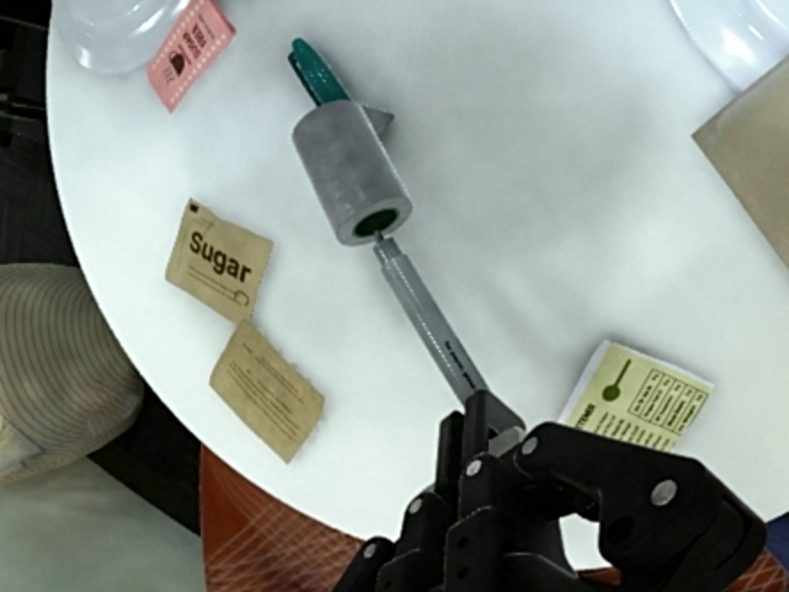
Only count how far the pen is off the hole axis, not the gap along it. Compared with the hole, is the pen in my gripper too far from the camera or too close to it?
It's too far from the camera.

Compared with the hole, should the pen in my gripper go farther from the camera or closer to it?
It should go closer to the camera.

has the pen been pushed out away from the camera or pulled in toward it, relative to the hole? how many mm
pushed out away from the camera, 3.9 mm

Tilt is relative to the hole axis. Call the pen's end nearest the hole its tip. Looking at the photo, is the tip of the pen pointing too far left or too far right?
It's pointing too far left.

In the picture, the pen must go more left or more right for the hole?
More right
